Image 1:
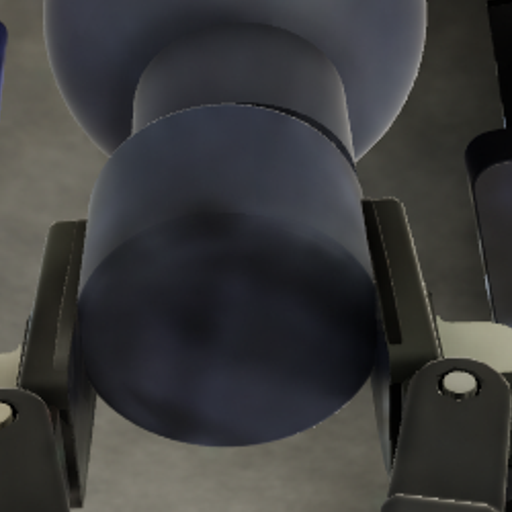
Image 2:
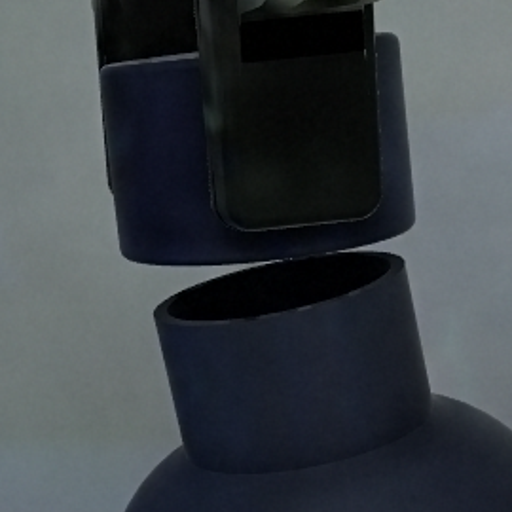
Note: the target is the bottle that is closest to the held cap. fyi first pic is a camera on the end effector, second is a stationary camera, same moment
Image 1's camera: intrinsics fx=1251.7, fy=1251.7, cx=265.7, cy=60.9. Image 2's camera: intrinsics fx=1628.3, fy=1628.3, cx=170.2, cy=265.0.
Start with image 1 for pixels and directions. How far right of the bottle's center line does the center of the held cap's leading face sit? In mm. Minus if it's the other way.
-3

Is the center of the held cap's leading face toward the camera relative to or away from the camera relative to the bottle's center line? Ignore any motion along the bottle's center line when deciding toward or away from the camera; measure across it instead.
toward

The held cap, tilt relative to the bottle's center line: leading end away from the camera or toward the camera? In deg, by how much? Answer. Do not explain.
away, 6°

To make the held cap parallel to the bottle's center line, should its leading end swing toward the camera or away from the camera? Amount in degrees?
toward, 6°
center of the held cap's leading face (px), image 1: [227, 217]
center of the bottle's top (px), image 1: [244, 193]
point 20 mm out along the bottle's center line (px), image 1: [248, 286]
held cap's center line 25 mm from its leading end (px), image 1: [229, 329]
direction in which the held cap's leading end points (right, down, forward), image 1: [-0.04, -0.50, 0.86]
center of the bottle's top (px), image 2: [277, 286]
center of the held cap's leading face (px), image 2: [267, 240]
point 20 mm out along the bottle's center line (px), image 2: [248, 149]
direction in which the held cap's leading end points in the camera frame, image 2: [0.12, 0.98, 0.15]
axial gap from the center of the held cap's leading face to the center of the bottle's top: 6 mm
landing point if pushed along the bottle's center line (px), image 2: [276, 282]
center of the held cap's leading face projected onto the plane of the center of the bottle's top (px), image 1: [226, 189]
